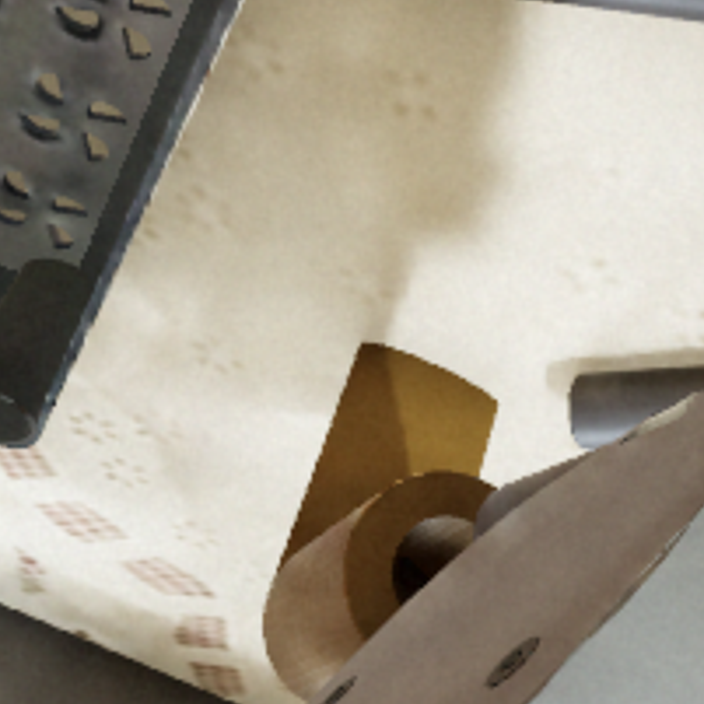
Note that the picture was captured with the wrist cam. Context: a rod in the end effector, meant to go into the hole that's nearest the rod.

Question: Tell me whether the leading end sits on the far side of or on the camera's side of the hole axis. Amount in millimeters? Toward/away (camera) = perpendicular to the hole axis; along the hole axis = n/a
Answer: far side, 1.6 mm
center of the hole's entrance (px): (448, 574)
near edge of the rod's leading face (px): (476, 561)
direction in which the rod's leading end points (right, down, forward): [-0.47, 0.27, 0.84]
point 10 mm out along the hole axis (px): (473, 562)
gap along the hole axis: 24.5 mm
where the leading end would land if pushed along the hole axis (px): (459, 570)
